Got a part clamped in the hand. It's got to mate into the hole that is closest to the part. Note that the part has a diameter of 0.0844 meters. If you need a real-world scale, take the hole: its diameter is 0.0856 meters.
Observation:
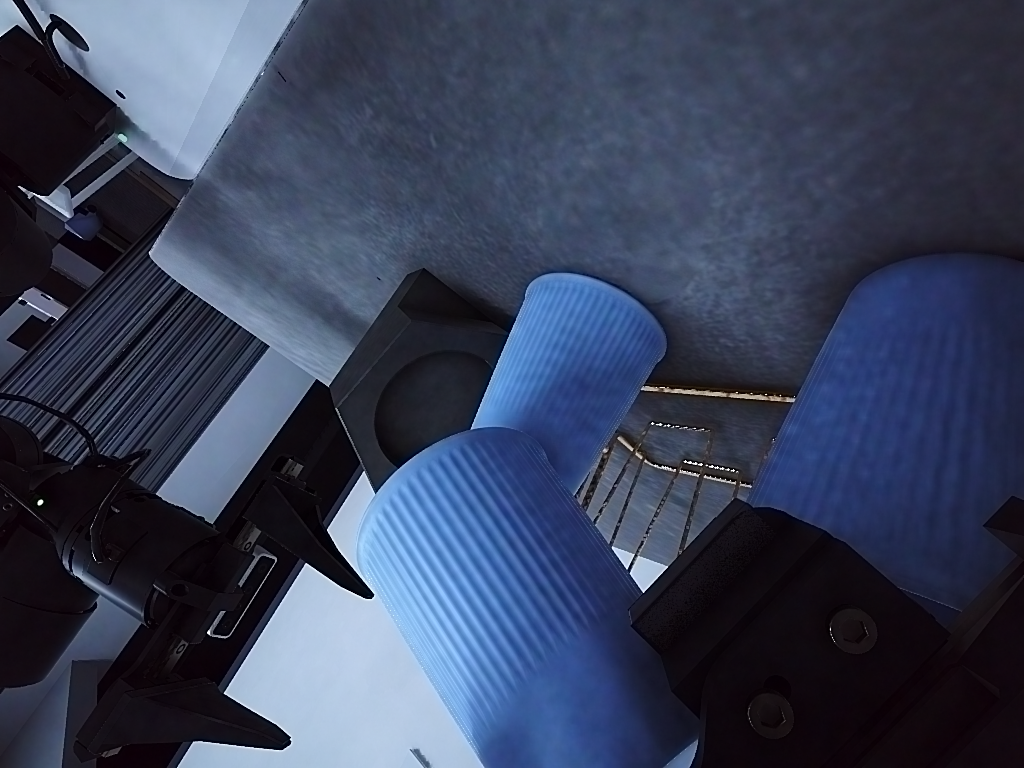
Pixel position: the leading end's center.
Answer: (460, 514)
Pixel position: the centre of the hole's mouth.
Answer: (445, 416)
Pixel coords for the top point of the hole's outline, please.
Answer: (441, 350)
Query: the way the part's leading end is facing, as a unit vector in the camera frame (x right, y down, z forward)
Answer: [-0.52, -0.48, 0.71]
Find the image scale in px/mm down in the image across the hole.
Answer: 1.5
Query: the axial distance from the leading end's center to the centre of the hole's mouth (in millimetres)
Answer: 112 mm
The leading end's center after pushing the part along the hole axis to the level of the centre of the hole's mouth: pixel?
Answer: (400, 408)
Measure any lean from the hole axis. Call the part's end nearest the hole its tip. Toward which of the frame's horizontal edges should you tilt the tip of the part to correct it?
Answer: Toward the bottom edge
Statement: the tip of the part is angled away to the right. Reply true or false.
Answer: false
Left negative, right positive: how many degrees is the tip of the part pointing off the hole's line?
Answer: -8°
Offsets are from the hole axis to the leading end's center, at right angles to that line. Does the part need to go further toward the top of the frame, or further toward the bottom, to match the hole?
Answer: Further toward the bottom
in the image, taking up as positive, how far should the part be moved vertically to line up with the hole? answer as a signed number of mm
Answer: -11 mm
